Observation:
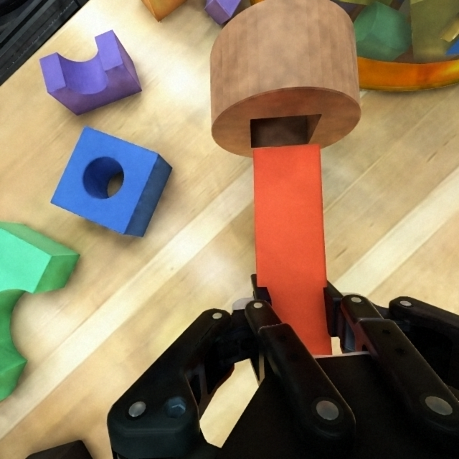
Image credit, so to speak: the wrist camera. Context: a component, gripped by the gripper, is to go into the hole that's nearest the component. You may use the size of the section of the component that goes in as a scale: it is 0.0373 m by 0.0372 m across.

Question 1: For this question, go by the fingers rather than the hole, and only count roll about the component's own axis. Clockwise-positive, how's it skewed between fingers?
-7°
